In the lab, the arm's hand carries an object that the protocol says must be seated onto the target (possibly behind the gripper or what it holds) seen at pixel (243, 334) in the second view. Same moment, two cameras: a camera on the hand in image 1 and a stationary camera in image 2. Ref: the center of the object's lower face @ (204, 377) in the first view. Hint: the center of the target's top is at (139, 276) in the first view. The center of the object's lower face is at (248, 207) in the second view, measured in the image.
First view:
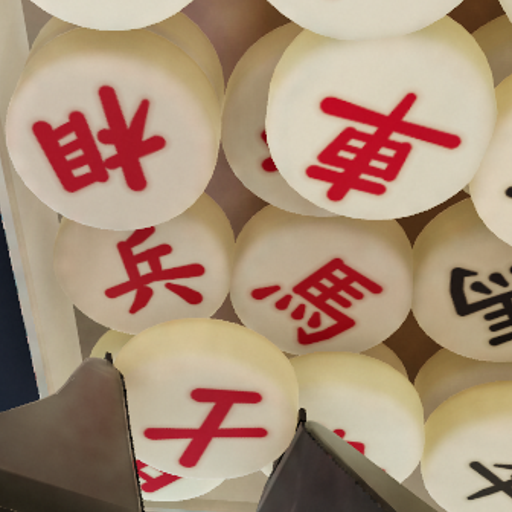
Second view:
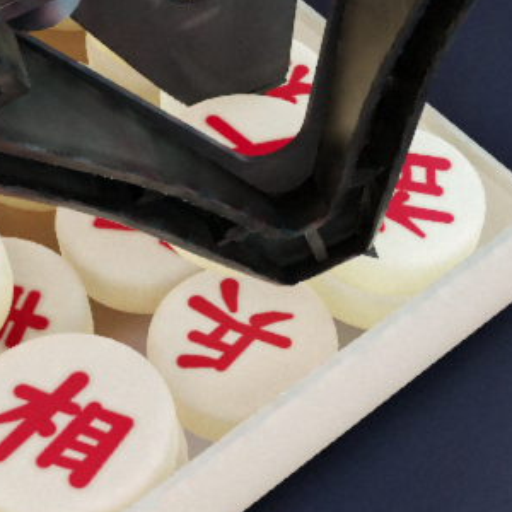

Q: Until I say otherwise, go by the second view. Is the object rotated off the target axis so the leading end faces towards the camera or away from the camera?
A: Towards
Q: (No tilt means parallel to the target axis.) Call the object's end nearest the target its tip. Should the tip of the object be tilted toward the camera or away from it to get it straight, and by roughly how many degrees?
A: Away from the camera, 2°
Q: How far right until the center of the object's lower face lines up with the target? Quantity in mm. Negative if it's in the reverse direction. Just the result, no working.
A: -0.7
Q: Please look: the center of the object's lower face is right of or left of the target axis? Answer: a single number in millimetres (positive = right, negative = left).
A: +0.7
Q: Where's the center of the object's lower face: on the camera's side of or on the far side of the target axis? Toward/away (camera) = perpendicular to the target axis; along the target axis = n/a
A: Far side
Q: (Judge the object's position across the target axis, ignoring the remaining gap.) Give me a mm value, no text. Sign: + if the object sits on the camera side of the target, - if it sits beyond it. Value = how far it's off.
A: -13.9
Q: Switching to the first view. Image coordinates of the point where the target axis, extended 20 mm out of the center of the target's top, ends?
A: (117, 375)
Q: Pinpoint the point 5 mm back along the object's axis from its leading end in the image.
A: (201, 404)
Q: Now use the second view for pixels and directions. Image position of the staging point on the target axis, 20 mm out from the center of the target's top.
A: (243, 244)
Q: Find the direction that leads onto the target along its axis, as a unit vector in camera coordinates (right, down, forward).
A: [-0.09, 0.50, 0.86]
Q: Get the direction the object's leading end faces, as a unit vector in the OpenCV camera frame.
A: [-0.10, 0.53, 0.84]
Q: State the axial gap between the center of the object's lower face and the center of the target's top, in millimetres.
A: 10.5 mm
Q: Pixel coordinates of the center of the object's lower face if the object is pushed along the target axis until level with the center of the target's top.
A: (248, 254)
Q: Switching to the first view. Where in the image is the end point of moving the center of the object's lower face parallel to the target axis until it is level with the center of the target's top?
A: (212, 326)
